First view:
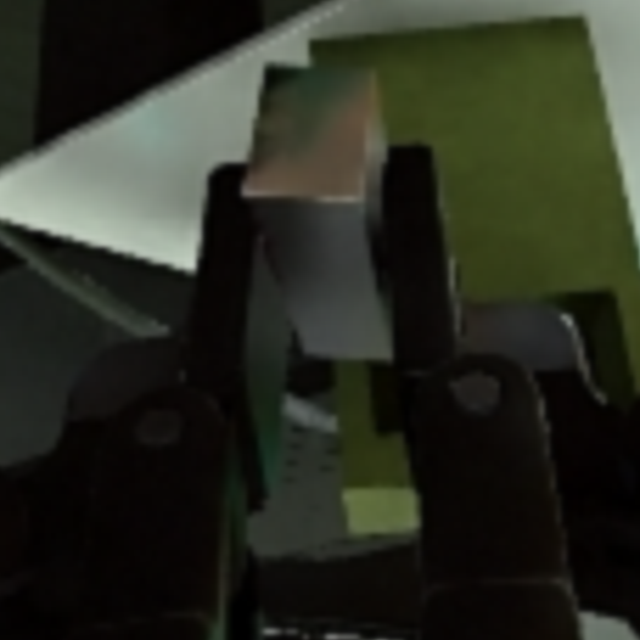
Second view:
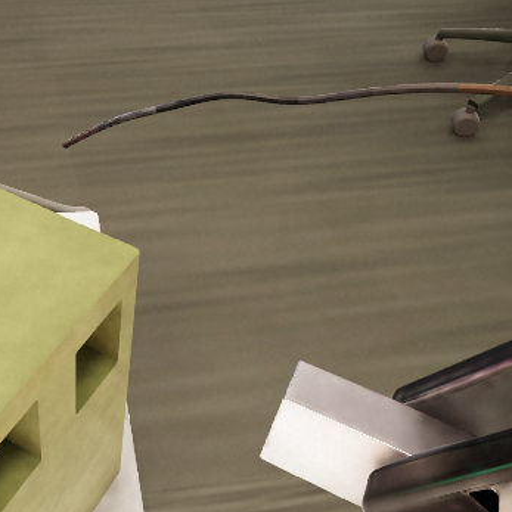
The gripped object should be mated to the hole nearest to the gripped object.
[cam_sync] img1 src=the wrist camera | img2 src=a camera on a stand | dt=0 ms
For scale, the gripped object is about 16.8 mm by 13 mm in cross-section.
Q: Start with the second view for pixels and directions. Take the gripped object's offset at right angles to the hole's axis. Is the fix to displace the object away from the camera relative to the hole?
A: No
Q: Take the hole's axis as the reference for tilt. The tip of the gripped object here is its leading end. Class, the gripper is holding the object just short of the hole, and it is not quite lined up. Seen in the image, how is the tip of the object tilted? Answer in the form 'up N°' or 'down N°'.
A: down 1.7°
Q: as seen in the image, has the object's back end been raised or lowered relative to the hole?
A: it's been raised.
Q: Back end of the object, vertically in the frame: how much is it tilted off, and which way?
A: 1.7°, up
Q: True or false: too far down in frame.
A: False
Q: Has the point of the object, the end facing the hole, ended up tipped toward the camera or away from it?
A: Toward the camera
